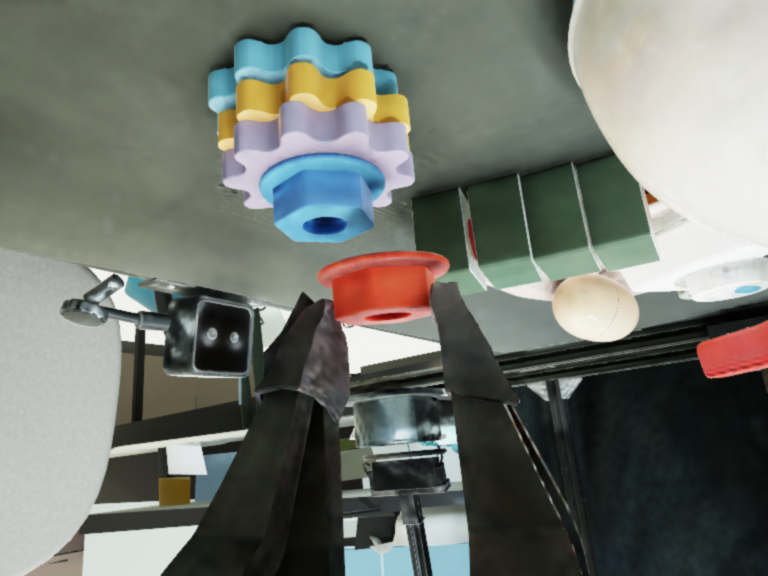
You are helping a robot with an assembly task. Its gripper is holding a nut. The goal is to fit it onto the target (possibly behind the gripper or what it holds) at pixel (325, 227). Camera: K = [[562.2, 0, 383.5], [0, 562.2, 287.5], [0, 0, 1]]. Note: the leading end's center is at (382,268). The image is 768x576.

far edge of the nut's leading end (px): (380,282)
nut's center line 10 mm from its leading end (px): (386,305)
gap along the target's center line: 13 mm
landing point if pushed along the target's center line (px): (378,220)
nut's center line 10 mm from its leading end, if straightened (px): (386,304)
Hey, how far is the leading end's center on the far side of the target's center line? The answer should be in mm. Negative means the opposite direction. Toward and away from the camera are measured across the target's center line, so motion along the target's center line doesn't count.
-2
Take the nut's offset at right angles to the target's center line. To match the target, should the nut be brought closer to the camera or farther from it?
Farther
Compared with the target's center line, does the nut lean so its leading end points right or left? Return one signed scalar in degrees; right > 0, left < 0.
-1
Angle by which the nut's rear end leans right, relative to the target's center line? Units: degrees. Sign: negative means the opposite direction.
1
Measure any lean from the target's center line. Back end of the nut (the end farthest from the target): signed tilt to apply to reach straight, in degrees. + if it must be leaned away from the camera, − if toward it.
-5°
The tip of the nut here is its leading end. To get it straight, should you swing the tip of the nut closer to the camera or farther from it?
farther
